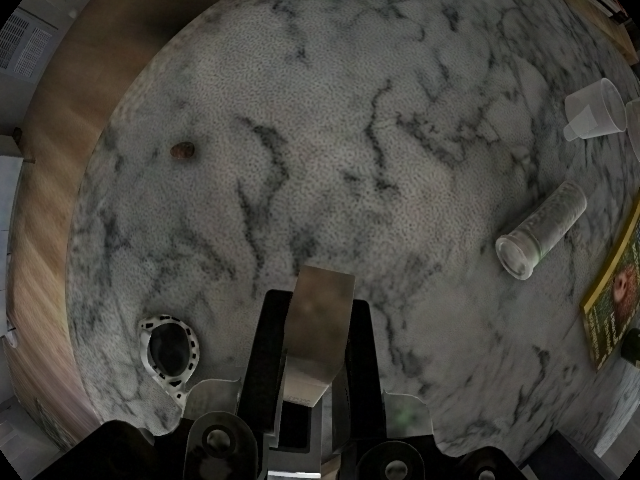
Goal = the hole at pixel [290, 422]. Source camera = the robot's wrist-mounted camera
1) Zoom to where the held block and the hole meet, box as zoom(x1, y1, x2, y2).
zoom(150, 160, 470, 480)
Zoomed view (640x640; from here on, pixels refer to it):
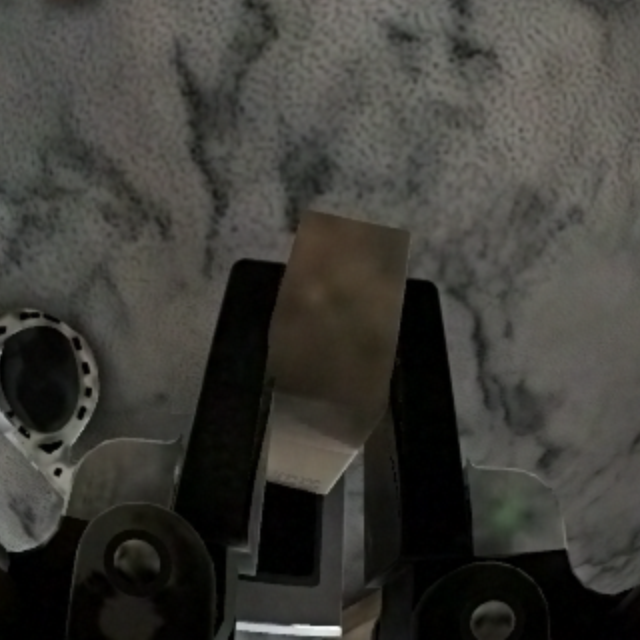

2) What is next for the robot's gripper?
Swing the held block's back end 13° further from the camera, pivoting on its leading end. Turn it 9° anticlockwise, as seen from its back end. Move the held block 10.2 mm to the left and 16.5 mm nearer to the camera. Then push it straight in.

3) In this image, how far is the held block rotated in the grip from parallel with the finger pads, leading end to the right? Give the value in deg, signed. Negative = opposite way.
+2

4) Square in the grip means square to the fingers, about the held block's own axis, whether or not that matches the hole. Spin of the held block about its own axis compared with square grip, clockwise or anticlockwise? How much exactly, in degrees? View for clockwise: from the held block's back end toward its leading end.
8° clockwise

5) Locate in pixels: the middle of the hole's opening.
(281, 525)

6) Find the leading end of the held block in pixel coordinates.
(307, 440)

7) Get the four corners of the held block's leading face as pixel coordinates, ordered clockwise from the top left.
(288, 387), (346, 400), (327, 495), (264, 482)

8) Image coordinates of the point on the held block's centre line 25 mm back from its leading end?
(309, 415)

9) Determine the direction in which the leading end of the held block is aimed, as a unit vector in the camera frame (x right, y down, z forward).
[-0.08, 0.68, 0.73]

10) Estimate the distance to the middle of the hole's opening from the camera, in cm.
14.1 cm

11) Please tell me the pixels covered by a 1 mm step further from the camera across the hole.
3.6

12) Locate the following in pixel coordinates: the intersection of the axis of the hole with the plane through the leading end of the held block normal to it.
(276, 509)

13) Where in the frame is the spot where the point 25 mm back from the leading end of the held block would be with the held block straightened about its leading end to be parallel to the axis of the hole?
(301, 391)

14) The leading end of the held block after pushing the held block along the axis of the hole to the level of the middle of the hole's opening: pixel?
(309, 462)

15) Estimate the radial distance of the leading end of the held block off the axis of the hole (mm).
19.4

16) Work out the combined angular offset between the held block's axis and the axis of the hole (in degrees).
13
